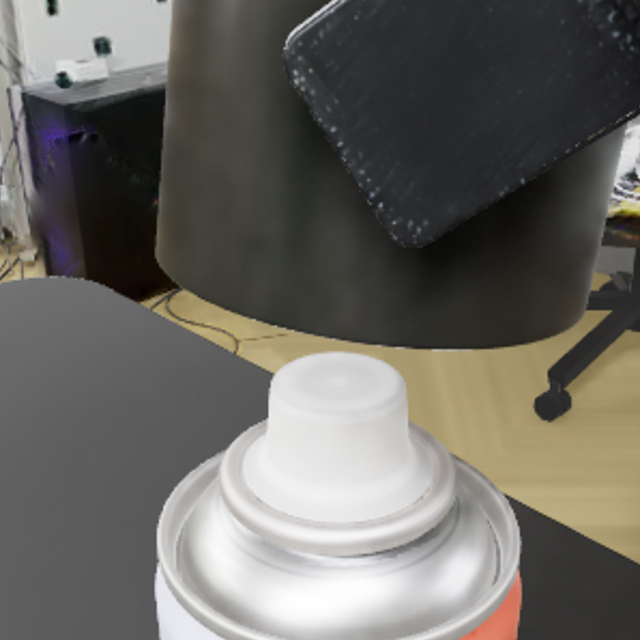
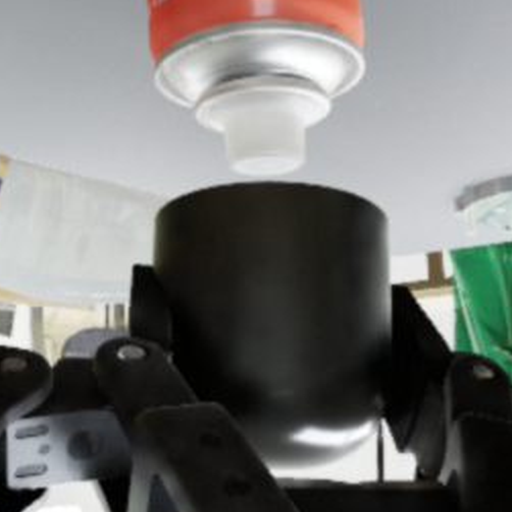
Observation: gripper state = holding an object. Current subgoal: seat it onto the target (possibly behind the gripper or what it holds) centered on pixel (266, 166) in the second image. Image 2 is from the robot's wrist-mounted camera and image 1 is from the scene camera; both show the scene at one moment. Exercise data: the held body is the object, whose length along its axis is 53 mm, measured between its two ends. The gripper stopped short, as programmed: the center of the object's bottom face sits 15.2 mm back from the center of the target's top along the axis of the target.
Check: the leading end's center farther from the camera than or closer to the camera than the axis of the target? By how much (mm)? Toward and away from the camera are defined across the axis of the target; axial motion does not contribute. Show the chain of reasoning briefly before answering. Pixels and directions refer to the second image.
The second image: leading end at x=271, y=226, target at x=266, y=166
The first image: leading end at x=369, y=268, target at x=337, y=380
Let g be the gap along the axis, d the offset away from the second image's camera, and s the offset to the right in the second image
s ≈ 0.1 mm
In the second image it looks 13.5 mm out along the axis: 0.96 g + 0.28 d = 13.5
In the first image it looks 3.8 mm across the axis (right is positive): -0.97 d + 0.24 s = 3.8
Solving: g = 15.2 mm, d = -3.9 mm
Answer: 3.9 mm closer
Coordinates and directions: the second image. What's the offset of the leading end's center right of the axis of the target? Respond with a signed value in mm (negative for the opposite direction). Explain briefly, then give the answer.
Leading end at x=271, y=226, target at x=266, y=166
Gap along the axis ≈ 15.2 mm
Pushed straight on, it lands at x=267, y=161
Its miss has a component of 0.6 px right
Scale that way ≈ 4.37 px/mm
Offset = 0.6 / 4.37 = 0.1 mm
Answer: 0.1
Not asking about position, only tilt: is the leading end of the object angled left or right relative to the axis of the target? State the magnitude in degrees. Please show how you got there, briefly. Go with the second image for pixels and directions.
Leading end at x=271, y=226
50 mm back along its center line: x=266, y=454
If it were straight, that would be at x=281, y=453
The difference has a component of 14.9 px left
At about 4.69 px/mm, that's 14.9 / 4.69 = 3.2 mm
Its back end leans asin(3.2 / 50) = 4° that way, so its leading end points right
Answer: 4° right
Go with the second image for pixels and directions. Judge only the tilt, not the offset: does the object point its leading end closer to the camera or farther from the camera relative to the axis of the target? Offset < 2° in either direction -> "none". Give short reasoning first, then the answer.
If it were straight, the object would be seen about 78° from end-on
It's seen about 70° from end-on
Its back end leans 78 - 70 = 8° closer to the camera, so its leading end points farther from the camera
Answer: farther
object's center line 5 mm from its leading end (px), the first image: x=374, y=228
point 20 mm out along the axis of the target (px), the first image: x=338, y=233
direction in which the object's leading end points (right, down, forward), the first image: [-0.11, 0.92, 0.38]
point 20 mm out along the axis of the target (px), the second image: x=272, y=251
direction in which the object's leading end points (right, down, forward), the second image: [0.06, -0.97, 0.23]
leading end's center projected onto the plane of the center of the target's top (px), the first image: x=366, y=377
